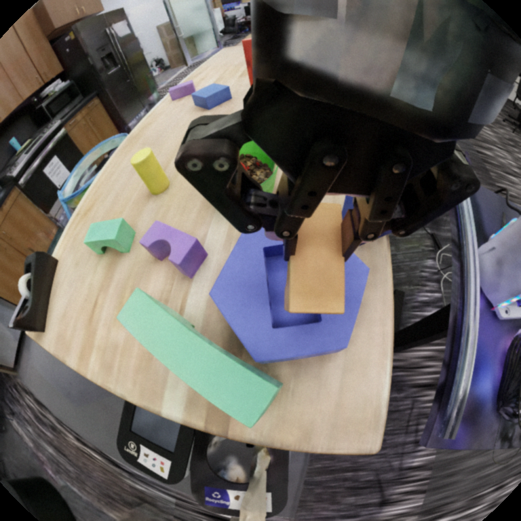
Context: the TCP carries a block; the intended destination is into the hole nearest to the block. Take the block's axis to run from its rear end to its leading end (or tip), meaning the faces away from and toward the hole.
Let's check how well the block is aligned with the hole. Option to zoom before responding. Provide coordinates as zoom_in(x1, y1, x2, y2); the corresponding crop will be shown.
zoom_in(190, 190, 400, 400)
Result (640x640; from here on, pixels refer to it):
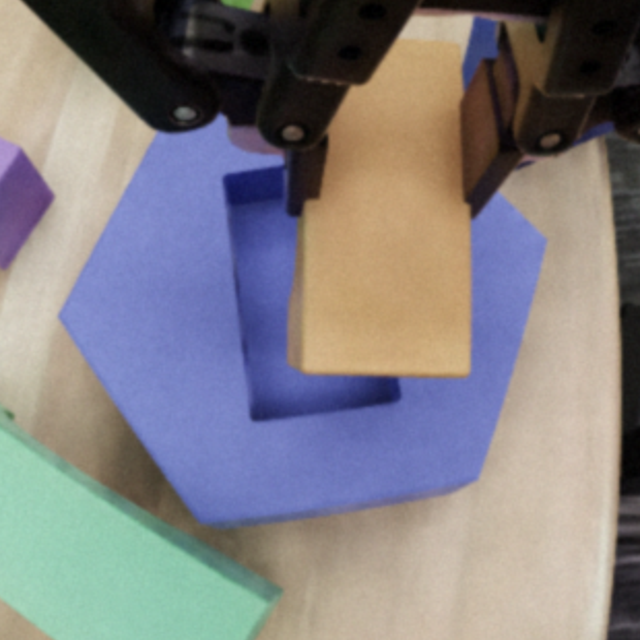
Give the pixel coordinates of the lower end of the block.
[358, 226]
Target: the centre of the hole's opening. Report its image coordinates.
[305, 280]
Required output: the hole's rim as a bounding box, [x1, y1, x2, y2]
[220, 154, 402, 424]
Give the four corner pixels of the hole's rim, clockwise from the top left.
[220, 174], [350, 154], [402, 400], [250, 424]
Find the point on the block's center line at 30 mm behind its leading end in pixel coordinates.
[380, 210]
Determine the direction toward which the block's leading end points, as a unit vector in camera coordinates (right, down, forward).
[0.02, 0.14, 0.99]
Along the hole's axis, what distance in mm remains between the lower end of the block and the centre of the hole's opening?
26 mm
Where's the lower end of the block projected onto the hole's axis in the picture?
[303, 244]
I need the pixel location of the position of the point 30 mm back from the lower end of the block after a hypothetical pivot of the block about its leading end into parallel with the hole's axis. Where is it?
[363, 169]
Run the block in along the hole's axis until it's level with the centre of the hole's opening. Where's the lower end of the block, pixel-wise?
[355, 263]
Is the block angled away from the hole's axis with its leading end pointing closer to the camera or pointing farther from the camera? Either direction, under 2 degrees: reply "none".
Farther
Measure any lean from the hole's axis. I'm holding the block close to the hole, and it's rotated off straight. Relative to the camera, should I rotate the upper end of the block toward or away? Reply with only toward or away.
away
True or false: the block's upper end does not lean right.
false
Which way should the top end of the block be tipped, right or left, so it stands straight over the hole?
It should be tipped left.
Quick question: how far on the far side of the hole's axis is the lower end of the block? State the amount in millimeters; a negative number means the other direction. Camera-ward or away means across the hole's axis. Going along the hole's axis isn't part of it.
6
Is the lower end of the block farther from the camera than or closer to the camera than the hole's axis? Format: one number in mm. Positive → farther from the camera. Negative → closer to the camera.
6
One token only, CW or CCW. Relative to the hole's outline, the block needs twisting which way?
CCW
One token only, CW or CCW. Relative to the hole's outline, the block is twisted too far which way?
CW
